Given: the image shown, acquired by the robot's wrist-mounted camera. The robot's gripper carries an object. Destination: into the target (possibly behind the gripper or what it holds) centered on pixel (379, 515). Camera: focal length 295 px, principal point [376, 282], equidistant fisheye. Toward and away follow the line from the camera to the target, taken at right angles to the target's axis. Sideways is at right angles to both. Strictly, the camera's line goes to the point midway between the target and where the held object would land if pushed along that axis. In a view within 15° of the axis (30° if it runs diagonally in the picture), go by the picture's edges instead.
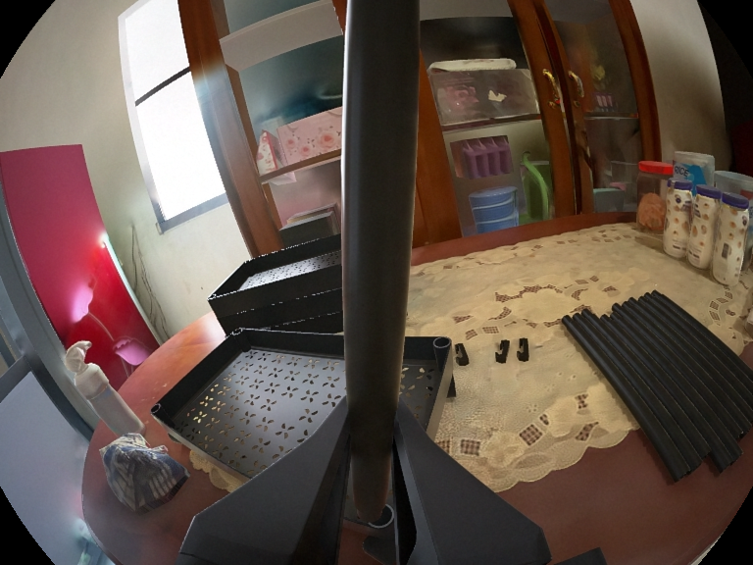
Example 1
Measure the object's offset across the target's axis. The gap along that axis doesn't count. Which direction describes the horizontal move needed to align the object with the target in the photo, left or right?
Right
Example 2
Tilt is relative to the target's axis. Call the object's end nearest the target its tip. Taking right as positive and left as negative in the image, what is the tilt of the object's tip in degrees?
-14°
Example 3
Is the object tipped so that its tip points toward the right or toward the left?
Its tip points toward the left.
